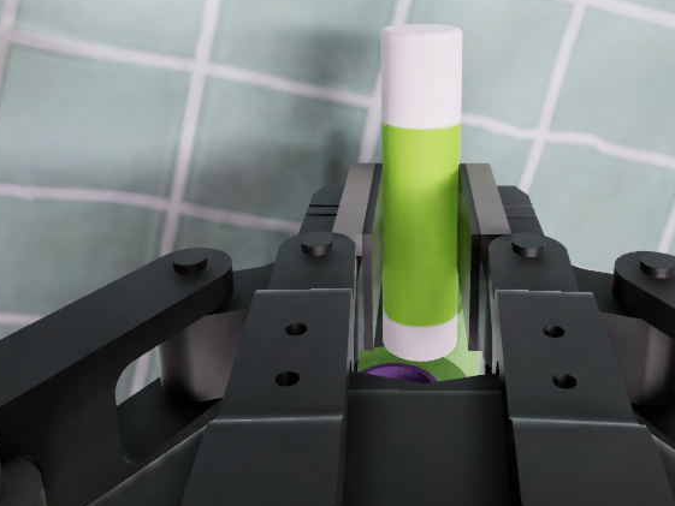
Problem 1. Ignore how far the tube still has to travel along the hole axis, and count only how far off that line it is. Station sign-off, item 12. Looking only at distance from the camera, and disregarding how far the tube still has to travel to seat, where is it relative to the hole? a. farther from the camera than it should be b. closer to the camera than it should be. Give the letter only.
a

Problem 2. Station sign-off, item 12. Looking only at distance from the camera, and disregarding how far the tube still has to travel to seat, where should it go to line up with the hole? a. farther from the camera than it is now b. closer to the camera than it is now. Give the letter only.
b

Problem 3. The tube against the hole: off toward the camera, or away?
away

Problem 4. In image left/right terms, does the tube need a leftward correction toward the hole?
Yes

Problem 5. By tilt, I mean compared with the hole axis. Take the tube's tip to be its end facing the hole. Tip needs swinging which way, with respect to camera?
Away from the camera.

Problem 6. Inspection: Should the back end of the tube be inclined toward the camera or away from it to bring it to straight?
The back end should be inclined 2° toward the camera.

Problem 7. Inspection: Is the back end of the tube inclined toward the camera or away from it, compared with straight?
The back end is inclined 2° away from the camera.
